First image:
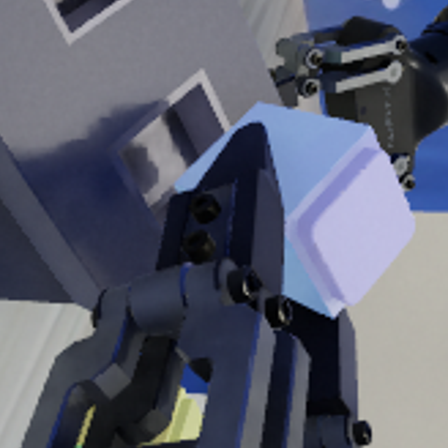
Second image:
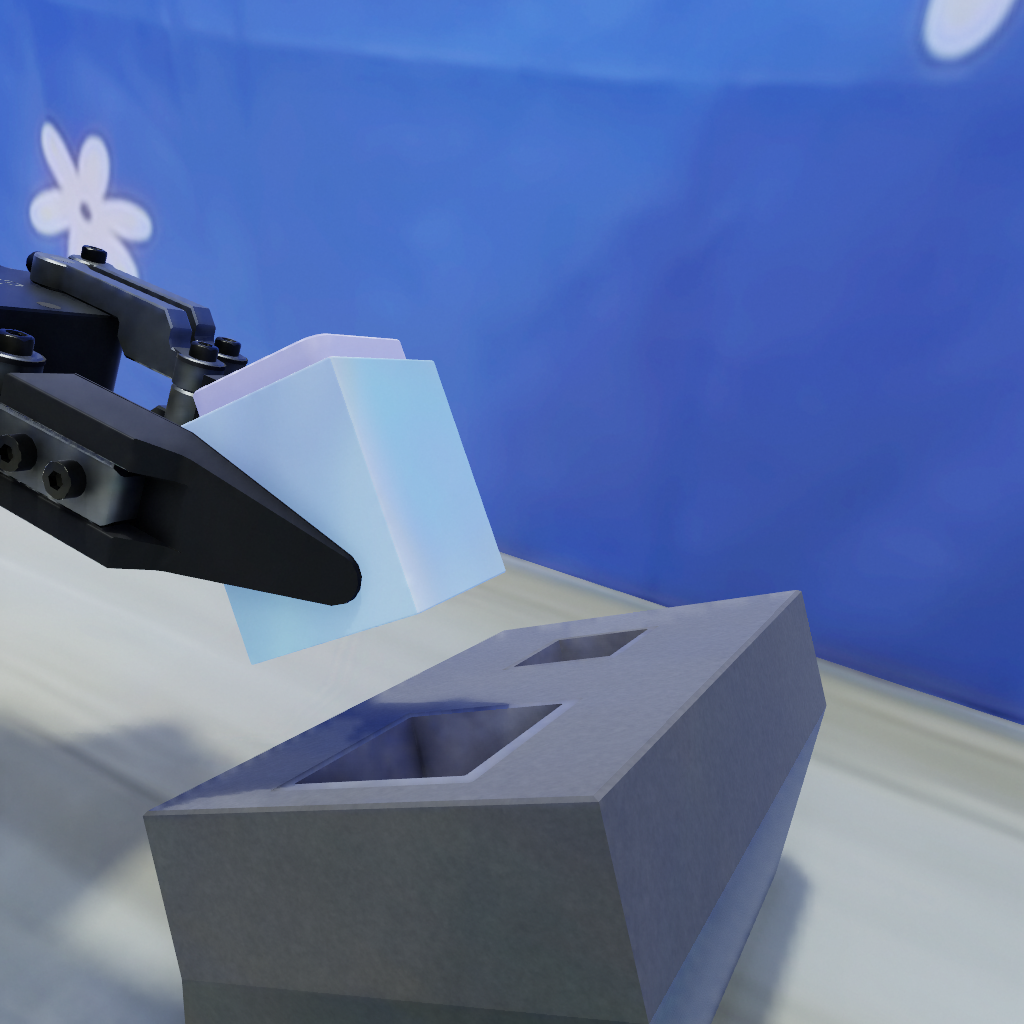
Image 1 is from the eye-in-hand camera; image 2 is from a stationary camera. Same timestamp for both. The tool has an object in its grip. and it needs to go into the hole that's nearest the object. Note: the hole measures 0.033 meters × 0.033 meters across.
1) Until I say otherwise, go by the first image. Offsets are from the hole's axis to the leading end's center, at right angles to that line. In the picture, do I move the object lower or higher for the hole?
Move it higher in the picture.

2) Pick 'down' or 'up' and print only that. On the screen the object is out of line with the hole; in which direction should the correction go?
up

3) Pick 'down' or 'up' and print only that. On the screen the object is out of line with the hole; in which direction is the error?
down

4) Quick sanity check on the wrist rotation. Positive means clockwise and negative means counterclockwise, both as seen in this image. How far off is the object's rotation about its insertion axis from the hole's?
-5.3°

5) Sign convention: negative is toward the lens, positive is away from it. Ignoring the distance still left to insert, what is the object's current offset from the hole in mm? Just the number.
1.9

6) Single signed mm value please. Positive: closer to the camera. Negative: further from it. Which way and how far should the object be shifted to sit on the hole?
1.9

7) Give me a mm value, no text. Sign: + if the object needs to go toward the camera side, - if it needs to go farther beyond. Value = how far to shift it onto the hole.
1.9

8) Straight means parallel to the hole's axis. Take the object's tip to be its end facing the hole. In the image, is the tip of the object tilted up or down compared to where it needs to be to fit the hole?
up

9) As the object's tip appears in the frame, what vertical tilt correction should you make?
Tip tilted down

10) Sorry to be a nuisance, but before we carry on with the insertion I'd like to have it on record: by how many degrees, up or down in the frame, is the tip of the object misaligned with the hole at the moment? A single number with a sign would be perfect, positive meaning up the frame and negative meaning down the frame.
+5.6°

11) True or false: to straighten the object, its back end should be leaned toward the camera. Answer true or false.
false
